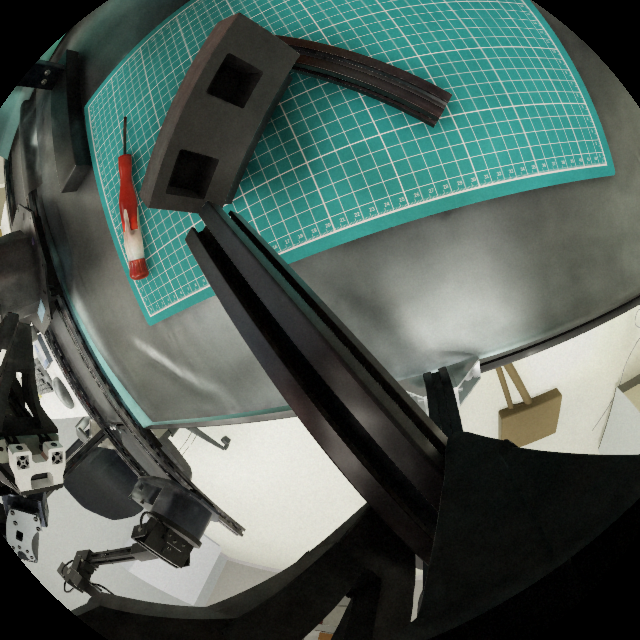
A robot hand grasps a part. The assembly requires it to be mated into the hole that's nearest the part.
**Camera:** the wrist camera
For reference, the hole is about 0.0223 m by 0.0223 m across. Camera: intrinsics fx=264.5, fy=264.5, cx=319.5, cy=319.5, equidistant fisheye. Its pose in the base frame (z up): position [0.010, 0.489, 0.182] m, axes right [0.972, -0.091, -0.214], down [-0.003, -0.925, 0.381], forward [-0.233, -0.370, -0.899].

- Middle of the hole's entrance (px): (192, 175)
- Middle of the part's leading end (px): (213, 227)
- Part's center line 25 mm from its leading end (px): (236, 257)
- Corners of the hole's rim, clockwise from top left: (180, 148), (219, 159), (204, 199), (165, 193)
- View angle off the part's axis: 36°
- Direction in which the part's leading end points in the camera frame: [-0.60, -0.68, 0.41]
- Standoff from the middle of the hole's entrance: 26.8 mm
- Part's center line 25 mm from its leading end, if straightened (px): (242, 253)
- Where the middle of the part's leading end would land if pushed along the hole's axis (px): (191, 207)
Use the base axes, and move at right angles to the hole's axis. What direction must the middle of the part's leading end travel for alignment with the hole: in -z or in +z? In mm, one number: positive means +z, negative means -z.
4.9
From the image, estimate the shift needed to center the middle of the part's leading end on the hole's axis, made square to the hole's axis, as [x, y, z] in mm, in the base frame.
[6.7, 15.1, 4.9]
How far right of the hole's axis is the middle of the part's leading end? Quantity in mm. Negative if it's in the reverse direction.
-5.6
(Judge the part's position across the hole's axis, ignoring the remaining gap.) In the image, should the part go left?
No
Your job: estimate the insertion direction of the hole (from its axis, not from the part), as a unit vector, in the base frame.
[-0.76, 0.48, -0.44]
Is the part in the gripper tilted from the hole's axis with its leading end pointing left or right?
Right
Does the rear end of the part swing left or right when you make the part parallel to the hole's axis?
Right
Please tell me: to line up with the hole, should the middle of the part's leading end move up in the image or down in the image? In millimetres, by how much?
16.3 mm up
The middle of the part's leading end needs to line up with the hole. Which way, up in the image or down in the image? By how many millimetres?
16.3 mm up
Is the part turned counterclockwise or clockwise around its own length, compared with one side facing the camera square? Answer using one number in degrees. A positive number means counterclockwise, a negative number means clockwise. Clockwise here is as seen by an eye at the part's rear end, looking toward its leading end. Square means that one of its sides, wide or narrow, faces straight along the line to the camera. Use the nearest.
27
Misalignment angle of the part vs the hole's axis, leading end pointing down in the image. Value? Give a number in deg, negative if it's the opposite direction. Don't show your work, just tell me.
-2
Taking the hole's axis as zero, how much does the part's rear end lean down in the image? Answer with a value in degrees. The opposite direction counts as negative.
2
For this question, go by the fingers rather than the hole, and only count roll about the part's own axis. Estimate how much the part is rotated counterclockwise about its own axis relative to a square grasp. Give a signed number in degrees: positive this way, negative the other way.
1
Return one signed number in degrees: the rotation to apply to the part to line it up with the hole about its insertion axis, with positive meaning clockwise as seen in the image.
-10
